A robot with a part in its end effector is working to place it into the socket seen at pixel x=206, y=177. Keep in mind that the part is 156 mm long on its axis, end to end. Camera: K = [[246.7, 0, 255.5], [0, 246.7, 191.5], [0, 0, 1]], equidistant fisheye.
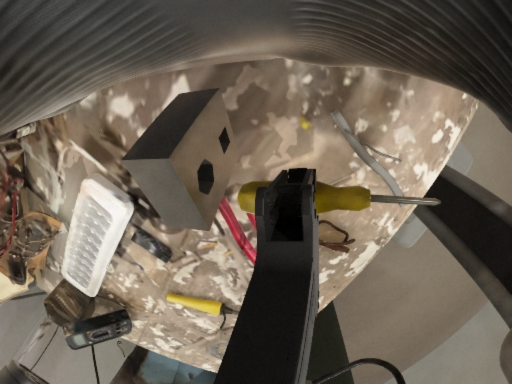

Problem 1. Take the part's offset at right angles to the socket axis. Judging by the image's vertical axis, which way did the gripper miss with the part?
Down
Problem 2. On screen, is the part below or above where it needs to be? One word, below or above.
below
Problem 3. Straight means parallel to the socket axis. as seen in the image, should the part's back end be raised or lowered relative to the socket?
it should be lowered.
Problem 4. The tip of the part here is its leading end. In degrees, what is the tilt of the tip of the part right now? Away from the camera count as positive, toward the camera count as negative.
+4.2°
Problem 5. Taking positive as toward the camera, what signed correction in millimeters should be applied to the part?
+19.2 mm
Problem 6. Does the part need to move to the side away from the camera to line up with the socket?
No
